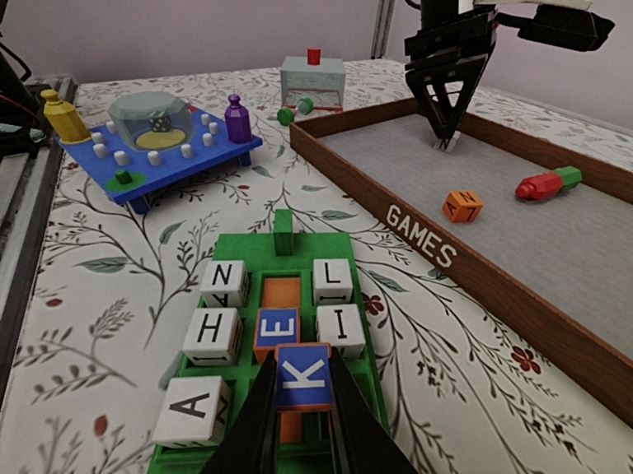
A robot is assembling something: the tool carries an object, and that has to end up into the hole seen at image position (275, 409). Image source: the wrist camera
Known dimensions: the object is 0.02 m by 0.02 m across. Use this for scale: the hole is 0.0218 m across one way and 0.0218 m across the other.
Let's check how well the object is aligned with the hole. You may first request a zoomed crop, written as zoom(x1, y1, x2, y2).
zoom(220, 264, 430, 474)
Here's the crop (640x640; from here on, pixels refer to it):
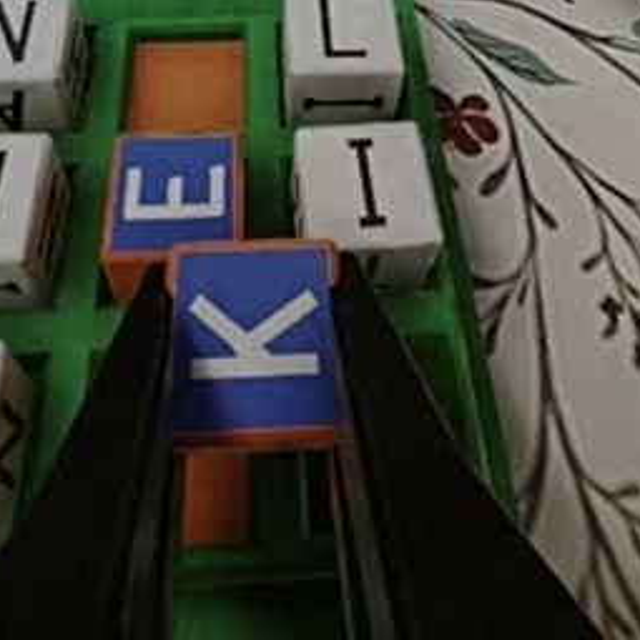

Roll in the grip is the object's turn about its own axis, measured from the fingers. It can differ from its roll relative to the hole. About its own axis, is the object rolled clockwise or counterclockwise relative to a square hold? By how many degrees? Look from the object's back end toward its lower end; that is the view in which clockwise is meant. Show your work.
Across its lower end, its midline runs from [177, 363] to [330, 356]
Square in the fingers, that would run from [177, 363] to [330, 355]
So it's rolled about 0°
=> 0°

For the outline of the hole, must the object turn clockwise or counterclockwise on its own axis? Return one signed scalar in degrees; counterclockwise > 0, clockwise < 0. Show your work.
Across its lower end, its midline runs from [177, 363] to [330, 356]
Matched to the hole, that would run from [177, 363] to [330, 355]
So it's rolled about 0°
=> 0

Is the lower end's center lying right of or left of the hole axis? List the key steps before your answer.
Lower end at [254, 359], hole at [167, 442]
Gap along the axis ≈ 13.7 mm
Pushed straight in, it lands at [254, 387]
Its miss has a component of 82.7 px right
Scale that way ≈ 7.15 px/mm
Offset = 82.7 / 7.15 = 11.6 mm
=> right

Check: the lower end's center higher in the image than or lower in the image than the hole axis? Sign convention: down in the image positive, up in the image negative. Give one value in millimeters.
-6.7

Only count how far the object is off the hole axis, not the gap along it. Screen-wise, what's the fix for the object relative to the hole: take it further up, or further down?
Take it further down on the screen.

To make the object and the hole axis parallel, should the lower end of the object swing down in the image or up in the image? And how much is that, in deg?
down, 7°

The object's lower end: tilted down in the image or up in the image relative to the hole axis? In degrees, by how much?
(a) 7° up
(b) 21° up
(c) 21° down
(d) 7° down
a
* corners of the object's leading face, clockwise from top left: [180, 279], [324, 274], [336, 448], [173, 457]
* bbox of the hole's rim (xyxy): [67, 344, 255, 559]
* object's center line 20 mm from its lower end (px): [254, 333]
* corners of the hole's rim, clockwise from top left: [91, 351], [251, 344], [255, 547], [67, 559]
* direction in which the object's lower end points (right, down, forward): [-0.04, 0.60, 0.80]
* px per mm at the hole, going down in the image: 8.8
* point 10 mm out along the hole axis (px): [161, 426]
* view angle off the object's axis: 7°
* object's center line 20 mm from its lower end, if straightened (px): [254, 308]
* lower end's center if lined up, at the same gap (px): [159, 419]
